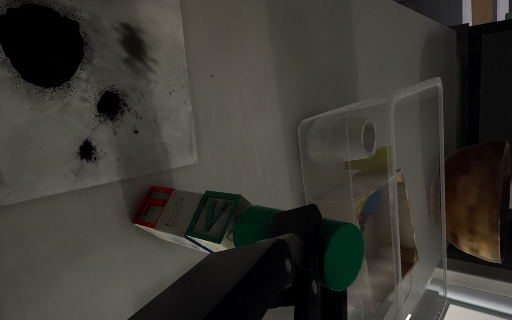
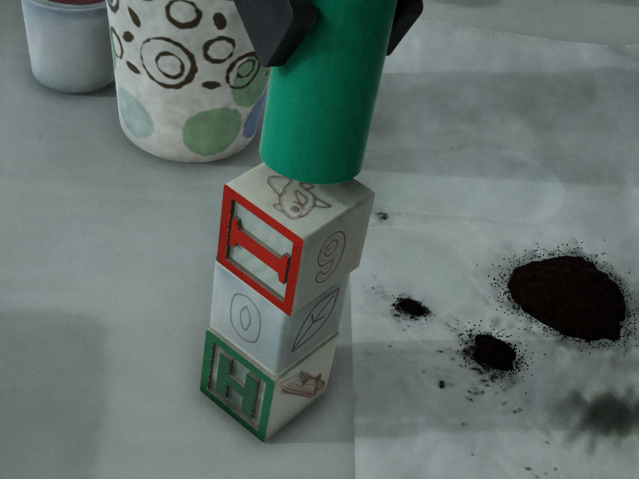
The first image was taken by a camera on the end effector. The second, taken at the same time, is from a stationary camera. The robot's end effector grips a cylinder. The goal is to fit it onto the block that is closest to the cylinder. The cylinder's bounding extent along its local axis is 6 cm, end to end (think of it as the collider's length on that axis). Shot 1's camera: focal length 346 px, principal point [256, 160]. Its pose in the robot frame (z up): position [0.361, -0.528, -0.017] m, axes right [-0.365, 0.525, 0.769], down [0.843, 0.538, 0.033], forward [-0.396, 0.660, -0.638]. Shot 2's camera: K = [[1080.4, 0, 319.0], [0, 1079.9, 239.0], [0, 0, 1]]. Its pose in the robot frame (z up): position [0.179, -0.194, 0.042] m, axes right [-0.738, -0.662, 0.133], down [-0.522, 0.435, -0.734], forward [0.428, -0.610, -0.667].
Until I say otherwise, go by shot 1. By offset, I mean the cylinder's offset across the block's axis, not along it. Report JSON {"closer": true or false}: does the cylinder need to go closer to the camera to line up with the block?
{"closer": false}
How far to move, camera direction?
4 mm away from the camera.
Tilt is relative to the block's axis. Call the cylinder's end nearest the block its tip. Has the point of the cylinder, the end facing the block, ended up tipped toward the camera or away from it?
Away from it
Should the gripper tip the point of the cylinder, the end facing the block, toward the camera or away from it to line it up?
Toward the camera
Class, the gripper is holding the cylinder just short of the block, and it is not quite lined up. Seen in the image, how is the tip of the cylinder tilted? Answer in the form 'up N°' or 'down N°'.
up 3°
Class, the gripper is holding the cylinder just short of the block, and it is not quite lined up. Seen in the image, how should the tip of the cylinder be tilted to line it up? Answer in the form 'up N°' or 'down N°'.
down 3°
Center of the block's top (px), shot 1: [246, 229]
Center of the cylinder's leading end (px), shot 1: [253, 230]
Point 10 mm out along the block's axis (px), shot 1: [259, 232]
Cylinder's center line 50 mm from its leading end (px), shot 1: [325, 253]
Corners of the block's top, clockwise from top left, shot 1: [241, 194], [268, 217], [250, 263], [220, 244]
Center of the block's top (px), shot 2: [300, 187]
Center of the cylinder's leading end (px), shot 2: [310, 158]
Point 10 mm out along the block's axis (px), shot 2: [304, 159]
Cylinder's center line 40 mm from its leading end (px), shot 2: [333, 20]
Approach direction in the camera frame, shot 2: [-0.13, 0.73, 0.67]
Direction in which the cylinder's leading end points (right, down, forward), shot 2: [-0.15, 0.84, 0.52]
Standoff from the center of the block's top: 8 mm
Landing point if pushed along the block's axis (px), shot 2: [306, 181]
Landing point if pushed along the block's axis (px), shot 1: [242, 228]
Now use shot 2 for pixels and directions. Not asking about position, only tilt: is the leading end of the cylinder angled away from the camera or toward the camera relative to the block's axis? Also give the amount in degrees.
Toward, 10 deg
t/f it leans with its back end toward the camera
false
